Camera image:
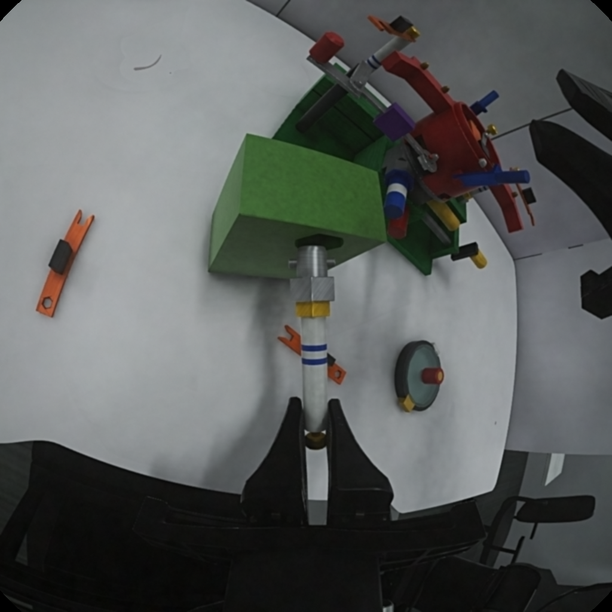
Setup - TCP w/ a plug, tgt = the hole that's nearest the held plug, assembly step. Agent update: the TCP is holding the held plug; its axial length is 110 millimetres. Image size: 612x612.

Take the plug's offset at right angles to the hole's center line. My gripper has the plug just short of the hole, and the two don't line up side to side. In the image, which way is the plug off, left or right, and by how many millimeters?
Left, 4.1 mm

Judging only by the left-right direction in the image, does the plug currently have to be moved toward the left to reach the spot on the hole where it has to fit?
No

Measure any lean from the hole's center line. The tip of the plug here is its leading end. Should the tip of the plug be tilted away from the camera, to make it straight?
Yes

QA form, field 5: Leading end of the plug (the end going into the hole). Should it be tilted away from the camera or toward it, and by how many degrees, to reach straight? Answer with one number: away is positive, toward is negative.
10°
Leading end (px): (311, 247)
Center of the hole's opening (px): (319, 243)
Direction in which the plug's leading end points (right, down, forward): [-0.03, -1.00, -0.02]
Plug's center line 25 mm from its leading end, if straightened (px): (312, 294)
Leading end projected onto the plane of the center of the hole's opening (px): (311, 242)
